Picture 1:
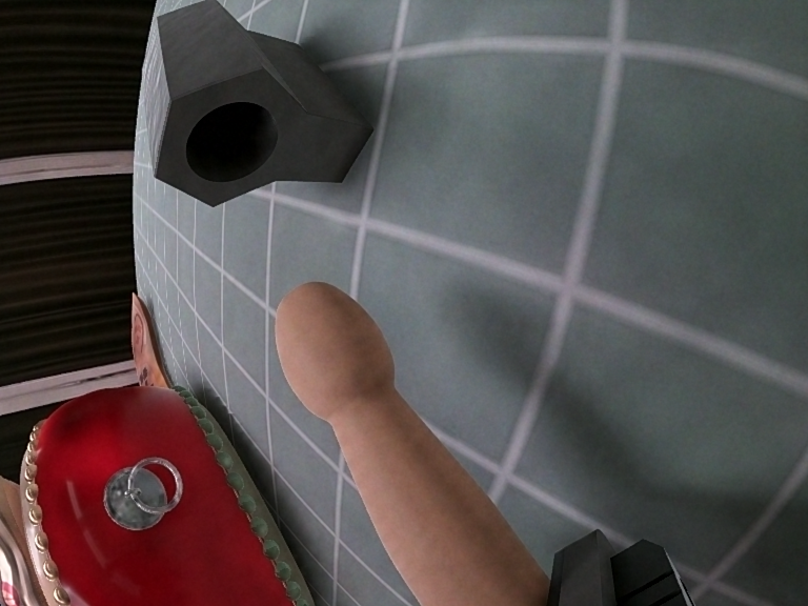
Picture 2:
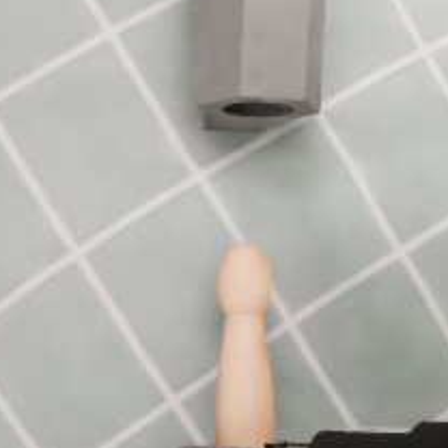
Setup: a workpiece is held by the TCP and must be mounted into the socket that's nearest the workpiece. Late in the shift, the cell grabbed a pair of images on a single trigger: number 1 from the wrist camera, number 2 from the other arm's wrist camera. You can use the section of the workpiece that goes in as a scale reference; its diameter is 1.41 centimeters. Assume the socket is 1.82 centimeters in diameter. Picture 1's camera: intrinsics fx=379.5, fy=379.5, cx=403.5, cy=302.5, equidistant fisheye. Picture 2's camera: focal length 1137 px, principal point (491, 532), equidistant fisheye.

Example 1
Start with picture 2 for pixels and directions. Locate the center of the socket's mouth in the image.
(258, 109)
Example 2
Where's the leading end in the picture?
(244, 242)
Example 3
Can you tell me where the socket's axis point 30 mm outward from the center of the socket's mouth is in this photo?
(254, 227)
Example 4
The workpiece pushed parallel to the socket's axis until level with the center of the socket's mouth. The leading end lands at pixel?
(248, 110)
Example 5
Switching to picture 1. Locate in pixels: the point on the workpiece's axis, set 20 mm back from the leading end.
(369, 417)
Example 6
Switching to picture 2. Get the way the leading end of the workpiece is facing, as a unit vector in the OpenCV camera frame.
[0.01, -0.99, -0.17]
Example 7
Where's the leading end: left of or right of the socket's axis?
Left
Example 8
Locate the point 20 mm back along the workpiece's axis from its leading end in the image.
(244, 323)
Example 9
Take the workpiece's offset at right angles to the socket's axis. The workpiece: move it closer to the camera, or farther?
Closer
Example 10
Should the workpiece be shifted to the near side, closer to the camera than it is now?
Yes
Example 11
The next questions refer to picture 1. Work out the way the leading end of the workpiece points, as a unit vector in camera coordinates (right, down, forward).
[-0.52, -0.78, 0.33]
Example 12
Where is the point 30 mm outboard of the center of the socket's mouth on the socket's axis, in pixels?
(287, 263)
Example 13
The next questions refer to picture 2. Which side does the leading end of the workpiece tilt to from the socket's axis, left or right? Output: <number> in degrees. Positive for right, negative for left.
-1
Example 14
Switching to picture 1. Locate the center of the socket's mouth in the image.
(232, 144)
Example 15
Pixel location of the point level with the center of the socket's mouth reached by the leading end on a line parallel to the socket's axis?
(235, 154)
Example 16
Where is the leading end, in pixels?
(300, 293)
